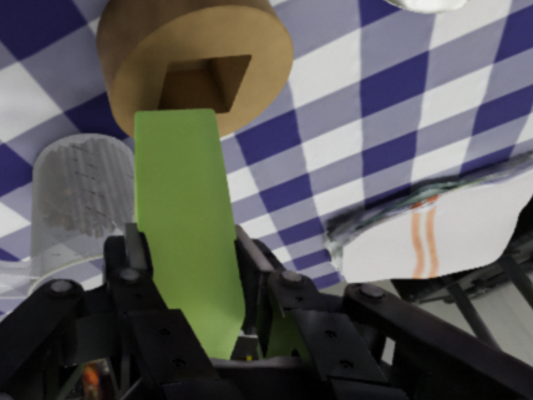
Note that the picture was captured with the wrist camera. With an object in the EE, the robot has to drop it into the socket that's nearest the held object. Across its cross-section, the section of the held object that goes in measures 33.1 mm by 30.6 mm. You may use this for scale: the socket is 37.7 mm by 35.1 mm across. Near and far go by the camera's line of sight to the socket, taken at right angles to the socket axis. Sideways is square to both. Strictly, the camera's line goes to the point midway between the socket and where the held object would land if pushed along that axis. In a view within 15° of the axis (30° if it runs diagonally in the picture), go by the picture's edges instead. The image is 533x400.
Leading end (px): (171, 130)
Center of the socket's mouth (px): (201, 88)
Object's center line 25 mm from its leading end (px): (176, 179)
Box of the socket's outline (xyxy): [155, 54, 252, 119]
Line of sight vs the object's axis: 51°
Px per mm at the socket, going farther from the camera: 1.5
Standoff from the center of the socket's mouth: 19.2 mm
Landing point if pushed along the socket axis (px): (161, 99)
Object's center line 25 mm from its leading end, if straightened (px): (187, 177)
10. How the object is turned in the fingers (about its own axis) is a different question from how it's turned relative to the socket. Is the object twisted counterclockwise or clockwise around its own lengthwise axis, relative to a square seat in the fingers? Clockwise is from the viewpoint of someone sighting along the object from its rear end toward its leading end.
Counterclockwise
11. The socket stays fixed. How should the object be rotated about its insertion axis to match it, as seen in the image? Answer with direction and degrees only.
clockwise 6 degrees
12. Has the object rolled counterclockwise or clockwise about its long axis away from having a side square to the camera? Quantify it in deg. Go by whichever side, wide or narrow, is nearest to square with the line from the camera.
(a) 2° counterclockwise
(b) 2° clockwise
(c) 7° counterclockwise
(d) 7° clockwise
d
